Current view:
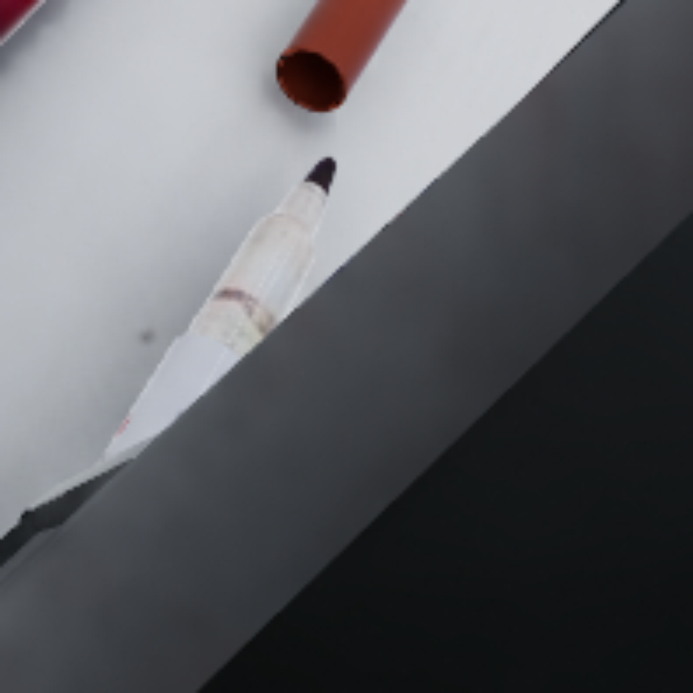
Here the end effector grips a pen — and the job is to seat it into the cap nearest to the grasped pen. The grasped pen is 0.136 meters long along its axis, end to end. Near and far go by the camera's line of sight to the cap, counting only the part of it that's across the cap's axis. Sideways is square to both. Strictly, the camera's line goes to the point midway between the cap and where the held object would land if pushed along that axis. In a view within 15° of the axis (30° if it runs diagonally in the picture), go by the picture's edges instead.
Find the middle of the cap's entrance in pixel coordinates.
(310, 80)
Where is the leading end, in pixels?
(331, 160)
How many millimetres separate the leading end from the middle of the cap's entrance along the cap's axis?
12.6 mm
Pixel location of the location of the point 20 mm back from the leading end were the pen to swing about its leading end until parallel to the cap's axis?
(270, 264)
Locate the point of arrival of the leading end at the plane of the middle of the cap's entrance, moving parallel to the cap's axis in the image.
(364, 103)
